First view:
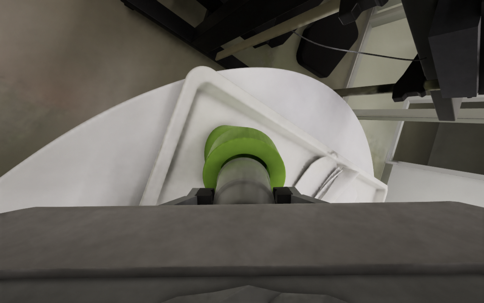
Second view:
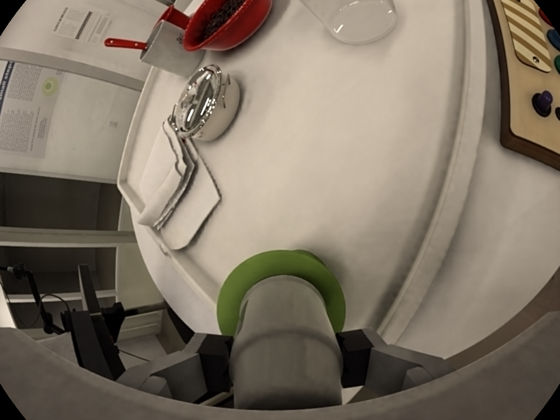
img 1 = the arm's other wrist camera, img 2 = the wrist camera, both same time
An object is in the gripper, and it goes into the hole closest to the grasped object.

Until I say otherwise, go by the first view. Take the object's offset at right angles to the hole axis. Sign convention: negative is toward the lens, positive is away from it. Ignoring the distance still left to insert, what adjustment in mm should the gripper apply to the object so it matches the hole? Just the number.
-1

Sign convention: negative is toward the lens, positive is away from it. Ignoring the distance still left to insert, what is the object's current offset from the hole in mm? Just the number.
1

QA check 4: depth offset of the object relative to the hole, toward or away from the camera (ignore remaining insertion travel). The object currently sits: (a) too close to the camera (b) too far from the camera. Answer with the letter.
b

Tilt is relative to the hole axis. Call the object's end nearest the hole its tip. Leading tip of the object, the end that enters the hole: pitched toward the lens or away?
Away

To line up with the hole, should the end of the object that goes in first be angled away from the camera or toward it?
toward

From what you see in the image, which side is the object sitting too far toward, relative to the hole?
The left

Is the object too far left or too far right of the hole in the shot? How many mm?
Left, 1 mm

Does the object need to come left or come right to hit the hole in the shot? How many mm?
Right, 1 mm
